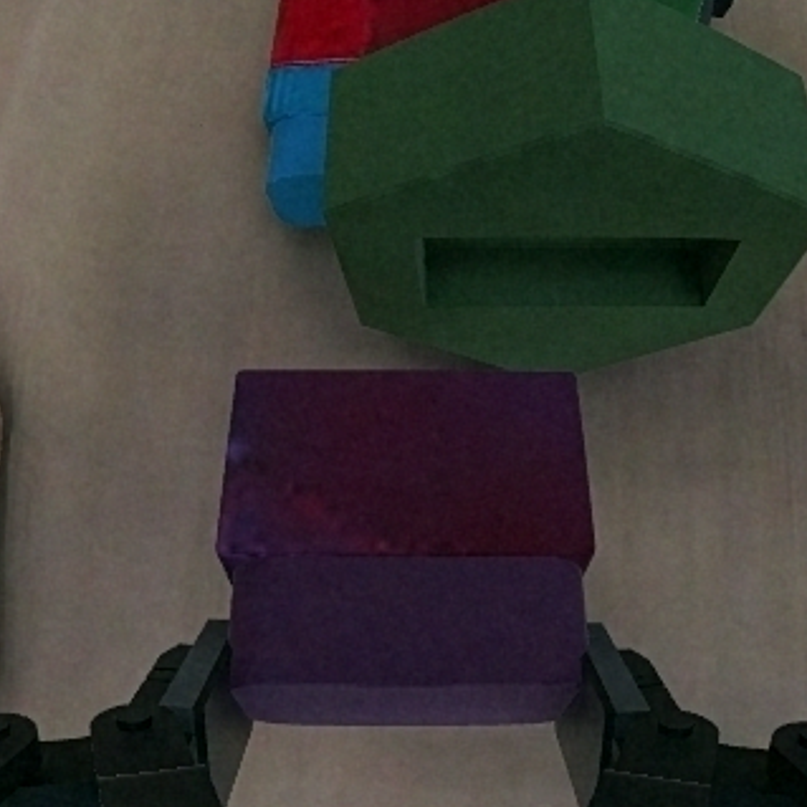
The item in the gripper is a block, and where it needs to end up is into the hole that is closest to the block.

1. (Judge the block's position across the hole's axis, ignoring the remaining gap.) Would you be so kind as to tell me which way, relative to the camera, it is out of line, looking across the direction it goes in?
Toward the camera
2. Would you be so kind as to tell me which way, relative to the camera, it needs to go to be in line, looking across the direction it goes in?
Away from the camera
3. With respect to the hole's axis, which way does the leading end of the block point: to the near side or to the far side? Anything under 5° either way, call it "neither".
far side
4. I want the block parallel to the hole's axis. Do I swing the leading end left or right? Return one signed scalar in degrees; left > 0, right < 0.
-2.6
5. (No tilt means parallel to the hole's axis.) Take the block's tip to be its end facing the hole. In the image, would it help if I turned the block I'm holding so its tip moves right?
Yes
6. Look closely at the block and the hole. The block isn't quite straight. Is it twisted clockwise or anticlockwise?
clockwise
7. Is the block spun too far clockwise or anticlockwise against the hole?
clockwise
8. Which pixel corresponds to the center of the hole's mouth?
(572, 274)
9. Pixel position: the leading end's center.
(405, 414)
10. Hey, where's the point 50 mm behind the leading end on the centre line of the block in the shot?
(406, 663)
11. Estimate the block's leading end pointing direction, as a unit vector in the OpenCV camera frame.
[0.00, -0.86, 0.51]
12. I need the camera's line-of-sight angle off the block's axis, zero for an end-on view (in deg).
57.3°
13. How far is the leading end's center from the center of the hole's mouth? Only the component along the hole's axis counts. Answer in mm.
31.6 mm
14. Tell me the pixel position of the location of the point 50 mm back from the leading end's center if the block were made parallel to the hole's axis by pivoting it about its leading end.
(401, 674)
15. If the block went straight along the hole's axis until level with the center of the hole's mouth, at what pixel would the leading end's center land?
(407, 267)
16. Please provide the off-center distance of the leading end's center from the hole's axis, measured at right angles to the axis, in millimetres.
34.7 mm
